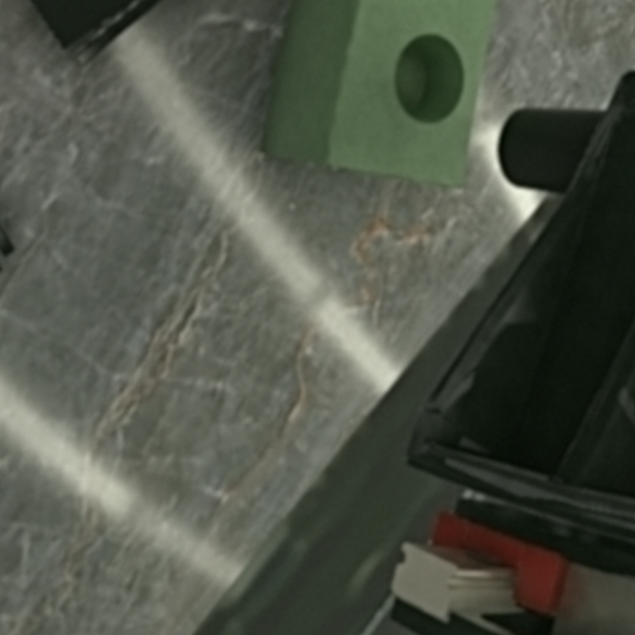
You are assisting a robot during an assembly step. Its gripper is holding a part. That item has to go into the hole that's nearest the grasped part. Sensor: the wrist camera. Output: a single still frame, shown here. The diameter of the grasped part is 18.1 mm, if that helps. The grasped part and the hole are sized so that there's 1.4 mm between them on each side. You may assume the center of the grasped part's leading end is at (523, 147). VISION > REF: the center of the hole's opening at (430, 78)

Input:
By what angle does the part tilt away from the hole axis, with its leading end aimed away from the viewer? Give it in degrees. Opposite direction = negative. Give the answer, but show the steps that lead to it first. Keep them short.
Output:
If it were straight, the part would be seen about 47° from end-on
It's seen about 48° from end-on
Its back end leans 48 - 47 = 1° away from the viewer, so its leading end points toward the viewer
Answer: -1
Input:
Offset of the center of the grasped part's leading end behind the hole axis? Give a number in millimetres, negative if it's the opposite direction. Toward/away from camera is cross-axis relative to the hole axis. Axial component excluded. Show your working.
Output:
Leading end at (523, 147), hole at (430, 78)
Gap along the axis ≈ 20.9 mm
Pushed straight in, it lands at (460, 141)
Its miss has a component of 33.5 px away from the viewer
Scale that way ≈ 3.23 px/mm
Offset = 33.5 / 3.23 = 10.4 mm
Answer: +10.4
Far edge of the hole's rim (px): (464, 81)
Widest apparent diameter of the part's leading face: 82 px
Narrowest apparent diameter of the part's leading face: 55 px
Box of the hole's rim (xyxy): [394, 33, 464, 123]
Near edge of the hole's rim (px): (394, 75)
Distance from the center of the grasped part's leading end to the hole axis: 17.8 mm
